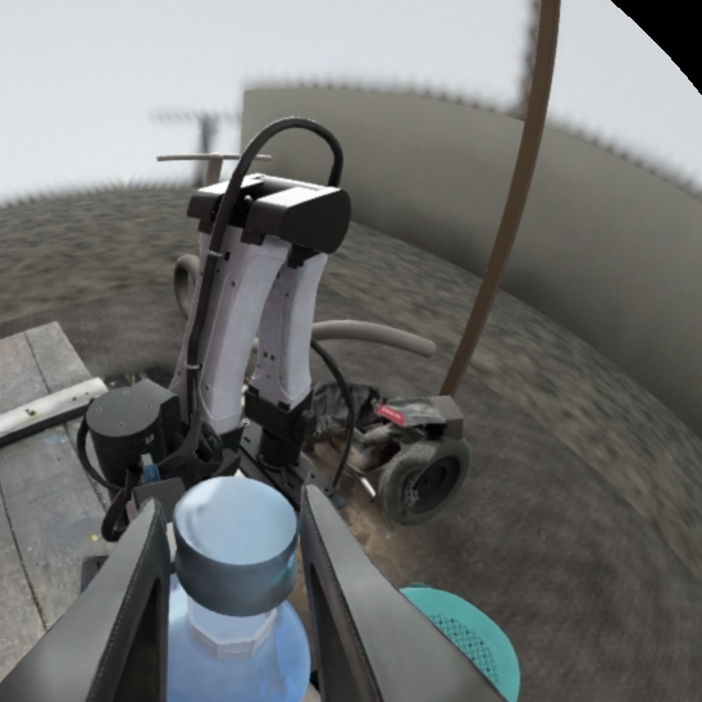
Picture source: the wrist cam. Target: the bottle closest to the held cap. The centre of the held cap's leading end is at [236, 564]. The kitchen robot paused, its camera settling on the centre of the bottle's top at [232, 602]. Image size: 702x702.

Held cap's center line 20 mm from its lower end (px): [241, 517]
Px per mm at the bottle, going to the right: 3.3
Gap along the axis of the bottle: 15.9 mm
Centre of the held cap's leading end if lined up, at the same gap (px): [235, 578]
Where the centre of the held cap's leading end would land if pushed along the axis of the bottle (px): [232, 589]

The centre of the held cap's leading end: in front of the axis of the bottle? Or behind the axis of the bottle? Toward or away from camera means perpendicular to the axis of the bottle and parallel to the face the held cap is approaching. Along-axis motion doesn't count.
Behind

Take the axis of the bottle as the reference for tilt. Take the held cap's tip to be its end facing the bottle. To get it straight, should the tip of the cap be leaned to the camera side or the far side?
Lean it 5° to the far side.

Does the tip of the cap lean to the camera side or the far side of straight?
It leans to the camera side, by 5°.
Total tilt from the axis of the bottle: 5°
